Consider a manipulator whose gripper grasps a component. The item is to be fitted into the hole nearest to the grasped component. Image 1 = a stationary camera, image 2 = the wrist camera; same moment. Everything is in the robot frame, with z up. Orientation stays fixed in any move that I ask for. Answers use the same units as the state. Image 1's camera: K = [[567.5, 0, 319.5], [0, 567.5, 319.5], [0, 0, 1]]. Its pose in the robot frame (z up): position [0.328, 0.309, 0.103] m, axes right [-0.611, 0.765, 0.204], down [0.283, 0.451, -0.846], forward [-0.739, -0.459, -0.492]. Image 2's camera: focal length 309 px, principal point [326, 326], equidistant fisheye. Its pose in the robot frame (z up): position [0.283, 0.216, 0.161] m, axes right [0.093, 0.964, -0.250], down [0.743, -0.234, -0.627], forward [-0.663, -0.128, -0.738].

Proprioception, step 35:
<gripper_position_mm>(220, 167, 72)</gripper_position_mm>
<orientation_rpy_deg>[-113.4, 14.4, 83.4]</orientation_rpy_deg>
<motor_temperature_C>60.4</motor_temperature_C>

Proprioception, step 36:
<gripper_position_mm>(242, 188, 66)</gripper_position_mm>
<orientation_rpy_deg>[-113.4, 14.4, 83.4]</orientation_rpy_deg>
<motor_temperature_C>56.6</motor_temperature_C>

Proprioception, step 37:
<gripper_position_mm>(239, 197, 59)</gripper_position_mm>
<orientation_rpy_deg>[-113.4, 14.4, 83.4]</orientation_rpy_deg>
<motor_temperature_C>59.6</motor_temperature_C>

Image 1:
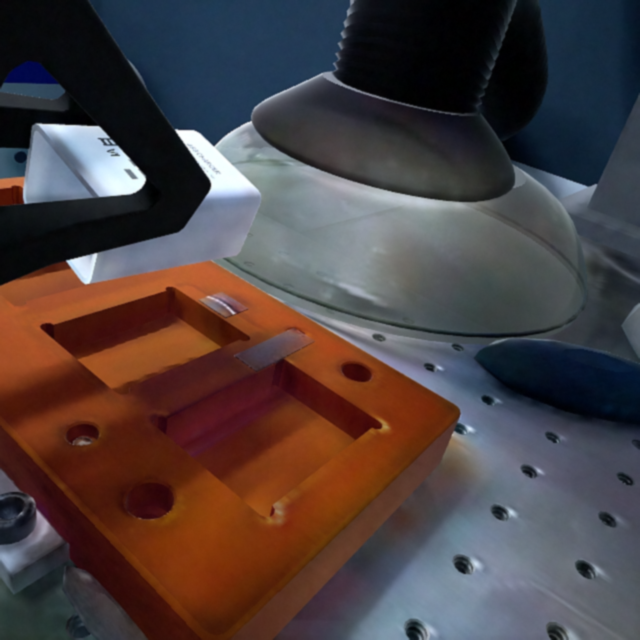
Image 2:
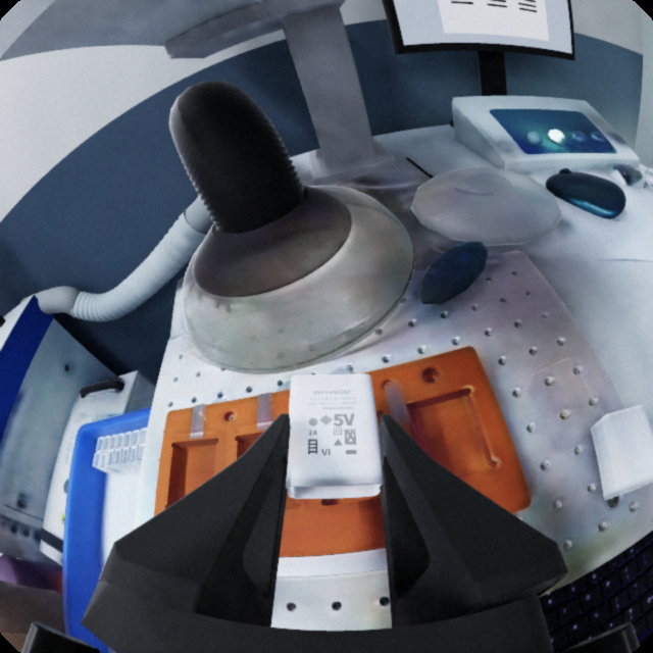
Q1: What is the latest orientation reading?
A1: [-113.4, 14.4, 83.4]

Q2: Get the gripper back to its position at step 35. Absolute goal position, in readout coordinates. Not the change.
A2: (220, 167, 72)
